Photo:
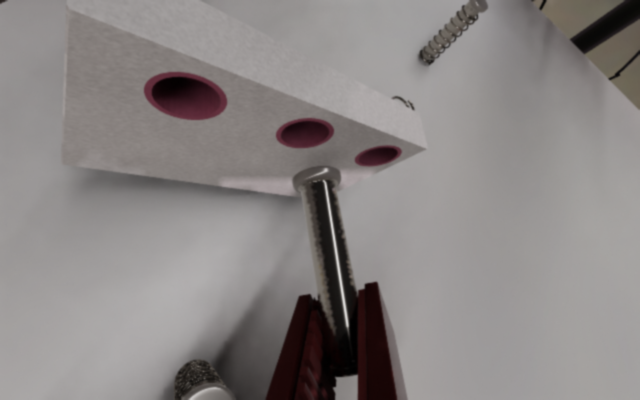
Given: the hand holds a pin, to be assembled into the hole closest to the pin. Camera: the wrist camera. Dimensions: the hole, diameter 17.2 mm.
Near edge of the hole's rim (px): (303, 121)
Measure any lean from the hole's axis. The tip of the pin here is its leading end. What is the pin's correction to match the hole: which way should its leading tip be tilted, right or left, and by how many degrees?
Right, 3 degrees
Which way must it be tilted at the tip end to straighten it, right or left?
right
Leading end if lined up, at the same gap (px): (309, 176)
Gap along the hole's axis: 16.2 mm
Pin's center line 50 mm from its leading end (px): (344, 334)
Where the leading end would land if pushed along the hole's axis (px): (311, 133)
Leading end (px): (316, 175)
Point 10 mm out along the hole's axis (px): (308, 160)
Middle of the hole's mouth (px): (305, 134)
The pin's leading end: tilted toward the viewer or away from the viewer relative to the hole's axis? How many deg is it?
Away, 1°
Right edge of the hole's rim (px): (329, 131)
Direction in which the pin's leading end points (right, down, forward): [-0.17, -0.94, 0.31]
